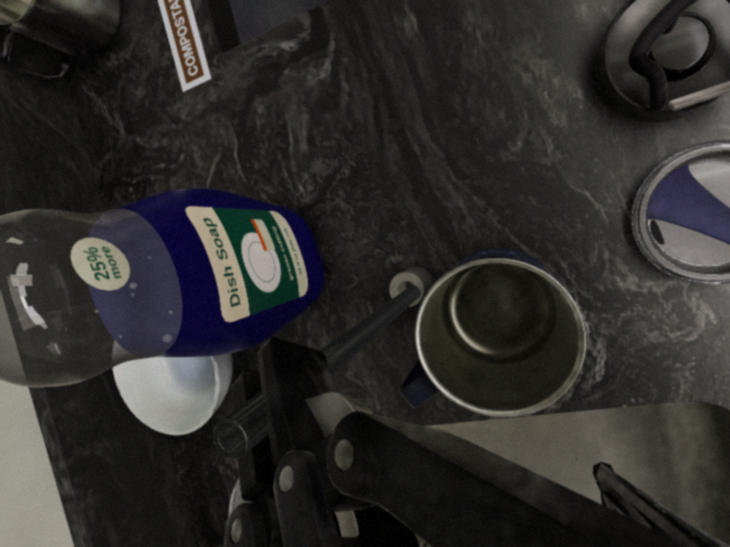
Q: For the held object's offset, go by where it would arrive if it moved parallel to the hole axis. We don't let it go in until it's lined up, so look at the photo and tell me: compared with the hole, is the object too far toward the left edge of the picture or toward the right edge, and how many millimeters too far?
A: Toward the right edge, 5.9 mm
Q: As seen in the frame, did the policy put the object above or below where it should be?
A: Below
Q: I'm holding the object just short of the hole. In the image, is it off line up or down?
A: down
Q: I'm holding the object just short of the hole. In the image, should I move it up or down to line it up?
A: up
